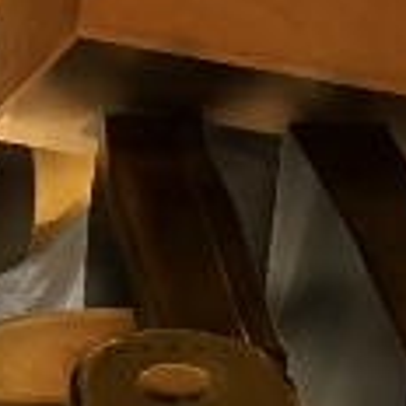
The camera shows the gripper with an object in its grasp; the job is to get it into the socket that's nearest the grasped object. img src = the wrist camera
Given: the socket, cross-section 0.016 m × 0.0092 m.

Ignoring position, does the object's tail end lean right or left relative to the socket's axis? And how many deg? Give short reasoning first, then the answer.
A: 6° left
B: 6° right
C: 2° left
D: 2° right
Leading end at (214, 147)
10 mm back along its center line: (217, 281)
If it were straight, that would be at (201, 280)
The difference has a component of 15.7 px right
At about 13.92 px/mm, that's 15.7 / 13.92 = 1.1 mm
Its tail end leans asin(1.1 / 10) = 6° that way, so its leading end points left
So: B
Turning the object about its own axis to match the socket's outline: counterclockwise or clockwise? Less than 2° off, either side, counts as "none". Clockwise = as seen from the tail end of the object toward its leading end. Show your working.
Across its leading end, its midline runs from (164, 143) to (263, 152)
Matched to the socket, that would run from (162, 144) to (264, 151)
So it's rolled about 5° clockwise
So: counterclockwise
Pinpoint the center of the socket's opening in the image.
(208, 140)
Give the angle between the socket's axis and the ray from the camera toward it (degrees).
75°
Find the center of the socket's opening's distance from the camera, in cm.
17.9 cm
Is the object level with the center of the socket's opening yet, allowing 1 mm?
yes
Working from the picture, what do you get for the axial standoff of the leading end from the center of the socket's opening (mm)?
0.5 mm
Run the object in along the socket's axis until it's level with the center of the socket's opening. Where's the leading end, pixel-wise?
(214, 140)
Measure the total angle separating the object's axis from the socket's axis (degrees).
7°
